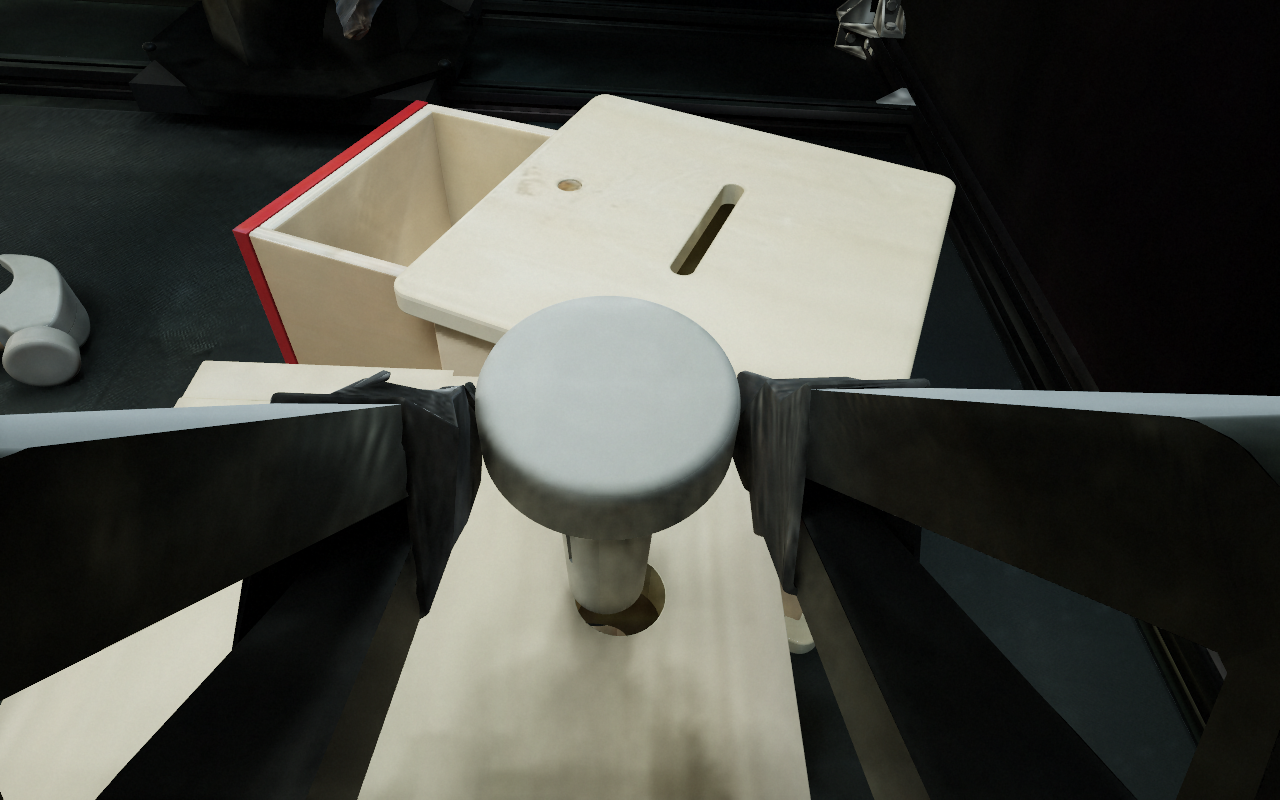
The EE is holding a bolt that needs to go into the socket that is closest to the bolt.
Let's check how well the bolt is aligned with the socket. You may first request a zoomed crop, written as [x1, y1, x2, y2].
[490, 330, 880, 720]
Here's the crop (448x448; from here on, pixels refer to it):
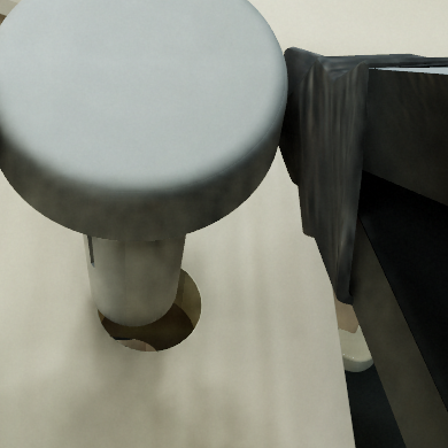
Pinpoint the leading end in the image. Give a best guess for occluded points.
(133, 286)
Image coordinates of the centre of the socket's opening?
(149, 302)
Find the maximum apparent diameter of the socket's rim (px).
104
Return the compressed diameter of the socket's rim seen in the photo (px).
92
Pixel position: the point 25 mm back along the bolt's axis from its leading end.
(134, 205)
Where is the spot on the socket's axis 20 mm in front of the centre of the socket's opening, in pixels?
(154, 230)
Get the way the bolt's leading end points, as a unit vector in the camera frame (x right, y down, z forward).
[-0.04, 0.62, 0.78]
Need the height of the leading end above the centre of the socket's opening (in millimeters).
1.1
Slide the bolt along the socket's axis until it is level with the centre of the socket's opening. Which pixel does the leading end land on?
(133, 289)
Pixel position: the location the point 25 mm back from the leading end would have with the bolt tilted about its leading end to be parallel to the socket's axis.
(138, 190)
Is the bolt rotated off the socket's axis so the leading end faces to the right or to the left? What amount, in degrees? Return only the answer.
1 degree right
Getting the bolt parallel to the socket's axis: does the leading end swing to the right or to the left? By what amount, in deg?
1 degree left
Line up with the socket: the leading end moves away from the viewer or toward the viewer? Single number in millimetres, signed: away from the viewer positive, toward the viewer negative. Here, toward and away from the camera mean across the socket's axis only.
-2.1
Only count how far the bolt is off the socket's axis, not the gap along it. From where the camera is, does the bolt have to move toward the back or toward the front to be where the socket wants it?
front
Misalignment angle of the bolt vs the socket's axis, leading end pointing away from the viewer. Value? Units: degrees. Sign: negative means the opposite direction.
5
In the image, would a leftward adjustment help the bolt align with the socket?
No
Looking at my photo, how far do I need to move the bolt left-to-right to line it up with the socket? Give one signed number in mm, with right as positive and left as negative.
+2.6 mm
